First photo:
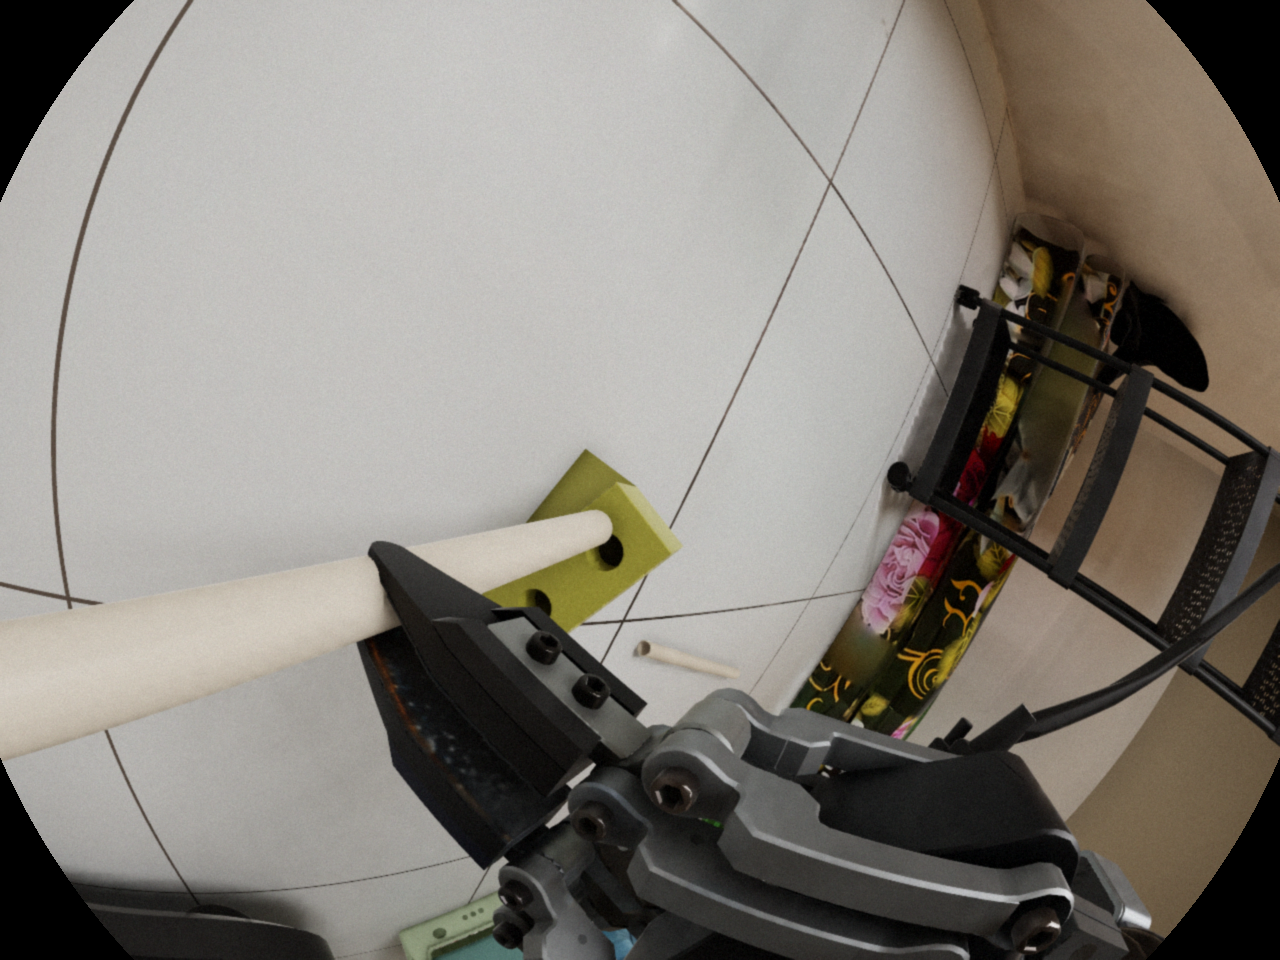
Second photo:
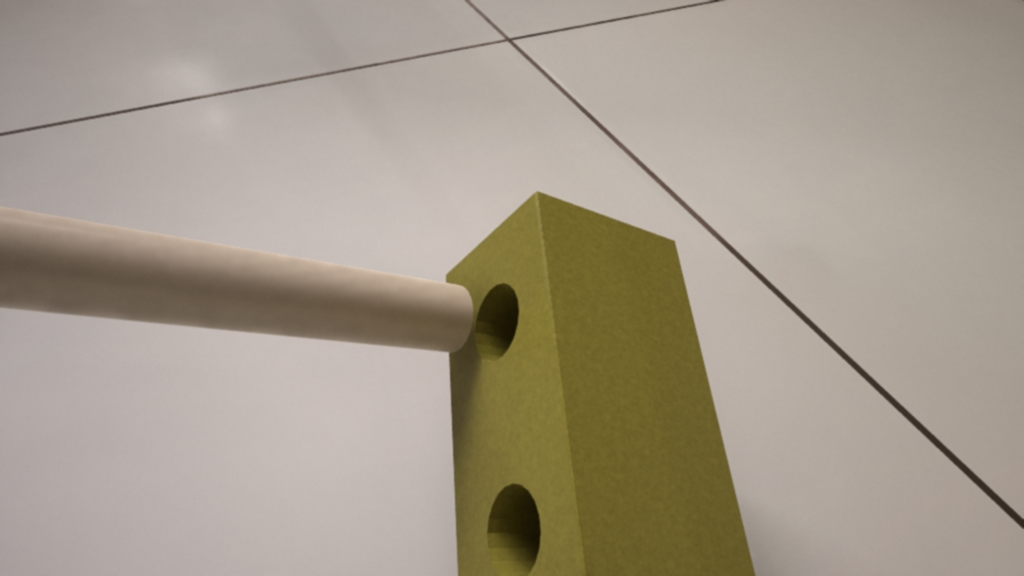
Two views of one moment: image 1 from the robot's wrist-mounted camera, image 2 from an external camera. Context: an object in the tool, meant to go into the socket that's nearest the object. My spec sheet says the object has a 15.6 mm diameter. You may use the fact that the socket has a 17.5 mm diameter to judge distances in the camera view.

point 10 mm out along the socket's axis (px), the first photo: [597, 553]
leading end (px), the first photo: [595, 527]
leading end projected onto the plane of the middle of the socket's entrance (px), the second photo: [470, 322]
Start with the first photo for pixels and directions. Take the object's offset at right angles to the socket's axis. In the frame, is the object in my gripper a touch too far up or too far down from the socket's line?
up
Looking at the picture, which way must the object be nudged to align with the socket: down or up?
Down
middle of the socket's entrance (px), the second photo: [495, 322]
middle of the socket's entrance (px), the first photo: [604, 551]
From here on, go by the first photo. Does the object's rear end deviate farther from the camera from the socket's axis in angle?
yes
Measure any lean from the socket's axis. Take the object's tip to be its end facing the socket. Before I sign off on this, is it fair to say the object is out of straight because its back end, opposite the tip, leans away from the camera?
Yes
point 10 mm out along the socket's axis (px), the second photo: [456, 313]
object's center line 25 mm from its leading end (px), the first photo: [573, 534]
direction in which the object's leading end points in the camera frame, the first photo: [0.26, -0.02, 0.96]
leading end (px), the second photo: [454, 318]
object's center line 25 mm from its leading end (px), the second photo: [353, 305]
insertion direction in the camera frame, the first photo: [0.21, 0.07, 0.98]
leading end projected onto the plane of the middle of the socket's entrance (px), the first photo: [598, 527]
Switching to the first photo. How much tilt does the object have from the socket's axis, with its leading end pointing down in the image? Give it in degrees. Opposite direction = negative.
-4
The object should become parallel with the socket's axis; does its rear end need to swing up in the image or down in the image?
up
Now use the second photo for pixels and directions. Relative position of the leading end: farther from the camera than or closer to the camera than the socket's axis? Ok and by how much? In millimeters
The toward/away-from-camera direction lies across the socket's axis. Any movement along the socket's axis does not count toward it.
11 mm farther
